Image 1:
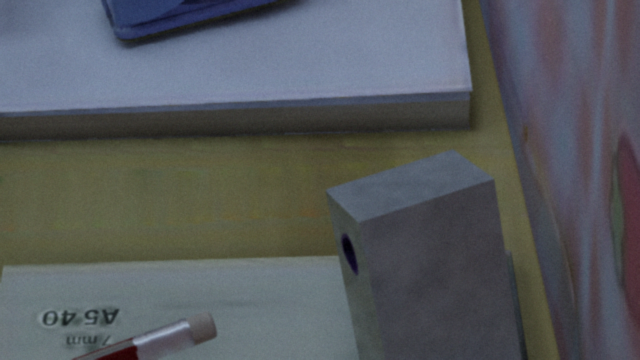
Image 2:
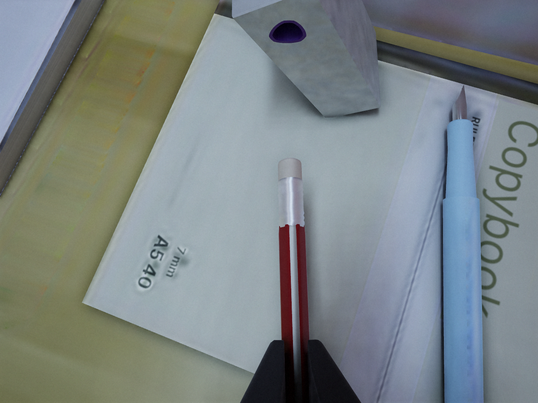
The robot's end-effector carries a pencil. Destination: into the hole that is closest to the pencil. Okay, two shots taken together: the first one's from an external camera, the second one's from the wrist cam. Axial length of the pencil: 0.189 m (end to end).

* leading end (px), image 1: [213, 322]
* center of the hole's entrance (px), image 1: [349, 253]
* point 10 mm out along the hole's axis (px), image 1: [310, 266]
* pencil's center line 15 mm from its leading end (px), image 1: [152, 344]
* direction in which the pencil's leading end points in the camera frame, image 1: [0.92, -0.32, 0.23]
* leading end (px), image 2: [289, 160]
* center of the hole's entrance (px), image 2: [287, 33]
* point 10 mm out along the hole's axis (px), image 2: [288, 65]
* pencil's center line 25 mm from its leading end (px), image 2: [292, 248]
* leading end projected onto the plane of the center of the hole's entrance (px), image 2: [287, 51]
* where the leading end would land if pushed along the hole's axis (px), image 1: [350, 277]
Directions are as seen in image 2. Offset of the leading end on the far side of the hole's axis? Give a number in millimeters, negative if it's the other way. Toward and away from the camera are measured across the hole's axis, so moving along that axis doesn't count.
8.9
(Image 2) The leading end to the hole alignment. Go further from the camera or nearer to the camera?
nearer
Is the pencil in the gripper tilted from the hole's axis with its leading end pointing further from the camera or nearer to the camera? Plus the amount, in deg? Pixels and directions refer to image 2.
1.4° nearer
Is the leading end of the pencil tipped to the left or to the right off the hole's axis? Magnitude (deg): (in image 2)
0.9° left
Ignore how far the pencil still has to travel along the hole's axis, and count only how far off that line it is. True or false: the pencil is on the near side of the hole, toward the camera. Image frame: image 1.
False
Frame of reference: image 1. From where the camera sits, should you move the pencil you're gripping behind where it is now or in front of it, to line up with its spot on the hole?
In front
